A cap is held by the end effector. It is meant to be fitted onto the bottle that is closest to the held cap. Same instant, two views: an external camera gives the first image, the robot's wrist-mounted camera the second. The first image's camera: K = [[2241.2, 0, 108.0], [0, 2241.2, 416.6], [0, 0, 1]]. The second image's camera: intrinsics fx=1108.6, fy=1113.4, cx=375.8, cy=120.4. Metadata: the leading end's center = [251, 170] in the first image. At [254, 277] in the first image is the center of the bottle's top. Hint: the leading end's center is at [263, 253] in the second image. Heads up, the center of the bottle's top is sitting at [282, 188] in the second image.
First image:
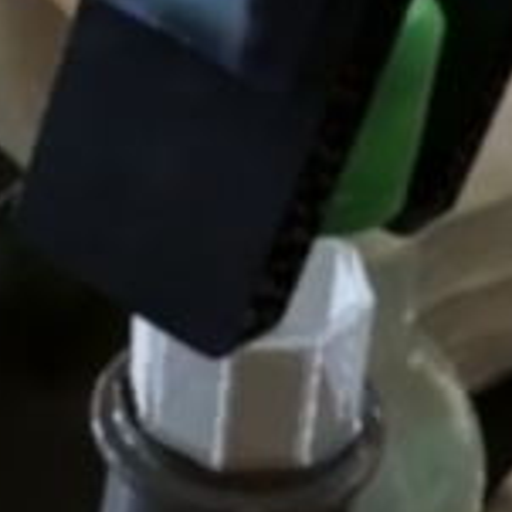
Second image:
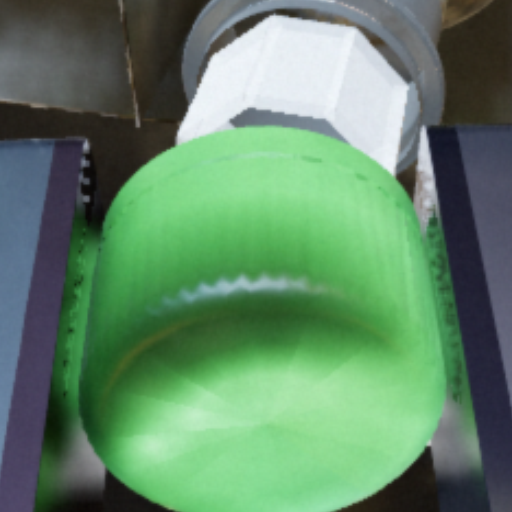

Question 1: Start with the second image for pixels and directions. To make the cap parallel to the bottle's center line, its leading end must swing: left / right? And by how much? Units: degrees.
12° right
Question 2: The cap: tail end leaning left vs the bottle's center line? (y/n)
no
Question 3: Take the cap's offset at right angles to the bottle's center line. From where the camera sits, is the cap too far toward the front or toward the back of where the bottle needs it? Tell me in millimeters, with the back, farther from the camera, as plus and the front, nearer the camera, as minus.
-1.6 mm
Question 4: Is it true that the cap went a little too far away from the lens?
No
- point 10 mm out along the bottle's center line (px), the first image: [264, 181]
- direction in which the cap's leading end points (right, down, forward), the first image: [-0.15, 0.85, 0.50]
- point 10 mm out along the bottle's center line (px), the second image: [258, 265]
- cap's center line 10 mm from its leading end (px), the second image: [264, 346]
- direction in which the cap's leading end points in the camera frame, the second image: [-0.09, -0.58, 0.81]
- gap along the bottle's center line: 10.2 mm
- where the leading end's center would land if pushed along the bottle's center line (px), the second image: [287, 175]
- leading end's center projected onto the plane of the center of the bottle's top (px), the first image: [241, 268]
